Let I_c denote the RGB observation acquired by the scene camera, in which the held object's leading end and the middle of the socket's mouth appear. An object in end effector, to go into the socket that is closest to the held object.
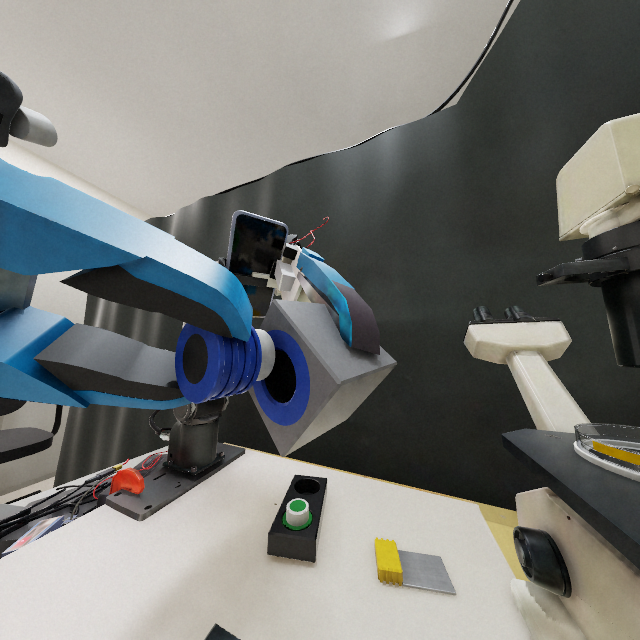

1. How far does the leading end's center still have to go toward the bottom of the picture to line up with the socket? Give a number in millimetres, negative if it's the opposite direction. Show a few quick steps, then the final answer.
Leading end at (258, 354), socket at (276, 376)
Gap along the axis ≈ 5.9 mm
Pushed straight in, it lands at (266, 353)
Its miss has a component of 24.5 px toward the top of the picture
Scale that way ≈ 1.59 px/mm
Offset = 24.5 / 1.59 = 15.4 mm
Answer: +15.4
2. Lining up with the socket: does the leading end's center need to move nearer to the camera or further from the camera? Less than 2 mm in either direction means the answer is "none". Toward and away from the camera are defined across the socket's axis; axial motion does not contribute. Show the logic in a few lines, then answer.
Leading end at (258, 354), socket at (276, 376)
Gap along the axis ≈ 5.9 mm
Pushed straight in, it lands at (266, 353)
Its miss has a component of 7.0 px further from the camera
Scale that way ≈ 0.93 px/mm
Offset = 7.0 / 0.93 = 7.5 mm
Answer: nearer
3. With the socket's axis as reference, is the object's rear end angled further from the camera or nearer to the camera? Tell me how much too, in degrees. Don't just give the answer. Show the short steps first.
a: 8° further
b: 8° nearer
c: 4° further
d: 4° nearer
Leading end at (258, 354)
30 mm back along its center line: (212, 357)
If it were straight, that would be at (208, 360)
The difference has a component of 3.4 px nearer to the camera
At about 0.8 px/mm, that's 3.4 / 0.8 = 4.2 mm
Its rear end leans asin(4.2 / 30) = 8° that way, so its leading end points further from the camera
Answer: b
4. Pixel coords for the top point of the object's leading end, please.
(256, 329)
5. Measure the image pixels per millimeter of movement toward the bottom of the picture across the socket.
1.6
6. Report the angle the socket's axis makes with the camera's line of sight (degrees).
54°
